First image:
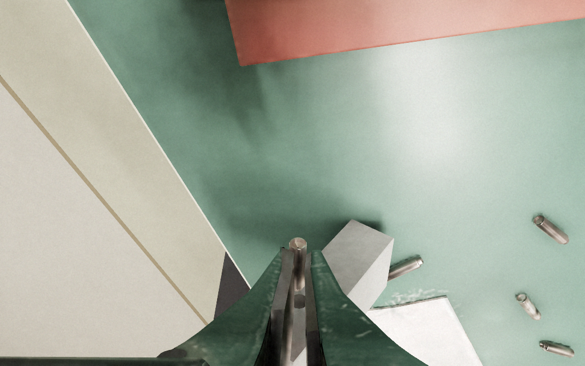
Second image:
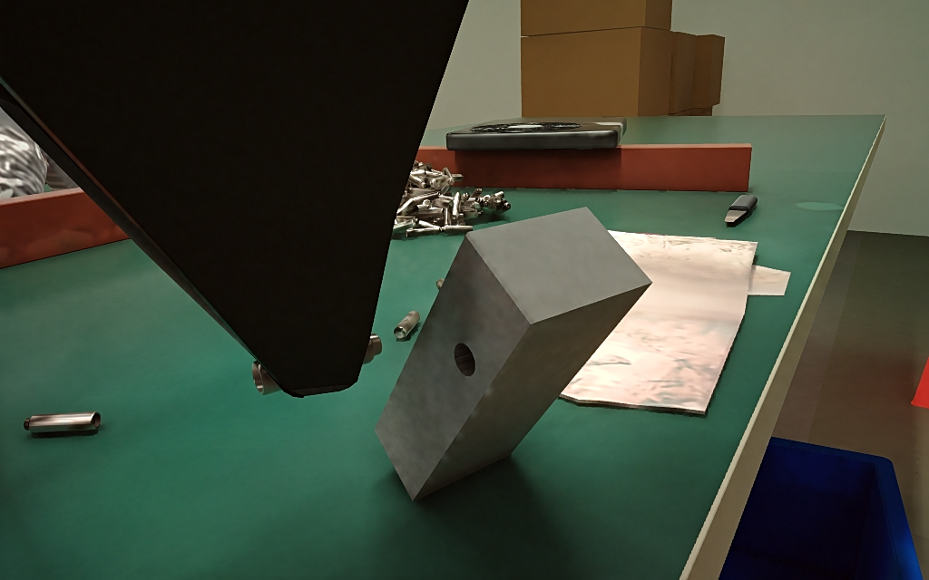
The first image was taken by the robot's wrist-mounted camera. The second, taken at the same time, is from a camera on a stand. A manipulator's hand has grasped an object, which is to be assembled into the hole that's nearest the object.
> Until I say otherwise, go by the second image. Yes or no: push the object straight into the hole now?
No. Shift the object 7.8 mm toward the bottom of the picture and 4.6 mm further from the camera. Then guide it straight in.
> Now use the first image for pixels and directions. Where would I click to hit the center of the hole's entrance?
[299, 301]
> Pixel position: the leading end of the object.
[297, 287]
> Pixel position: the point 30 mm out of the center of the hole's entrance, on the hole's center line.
[298, 244]
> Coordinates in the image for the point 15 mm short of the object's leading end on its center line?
[297, 256]
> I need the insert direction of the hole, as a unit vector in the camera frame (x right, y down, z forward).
[0.02, 0.79, 0.61]
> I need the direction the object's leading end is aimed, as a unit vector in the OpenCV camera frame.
[-0.01, 0.79, 0.61]
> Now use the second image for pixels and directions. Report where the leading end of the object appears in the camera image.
[377, 343]
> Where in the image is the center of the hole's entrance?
[464, 359]
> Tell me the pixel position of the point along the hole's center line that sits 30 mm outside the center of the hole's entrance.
[321, 410]
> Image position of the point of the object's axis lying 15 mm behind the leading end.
[294, 367]
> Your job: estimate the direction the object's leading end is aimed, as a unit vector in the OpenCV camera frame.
[0.81, -0.22, 0.55]
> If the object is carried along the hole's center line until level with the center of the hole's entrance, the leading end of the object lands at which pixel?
[464, 316]
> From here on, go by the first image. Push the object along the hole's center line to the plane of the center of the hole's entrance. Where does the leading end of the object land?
[297, 321]
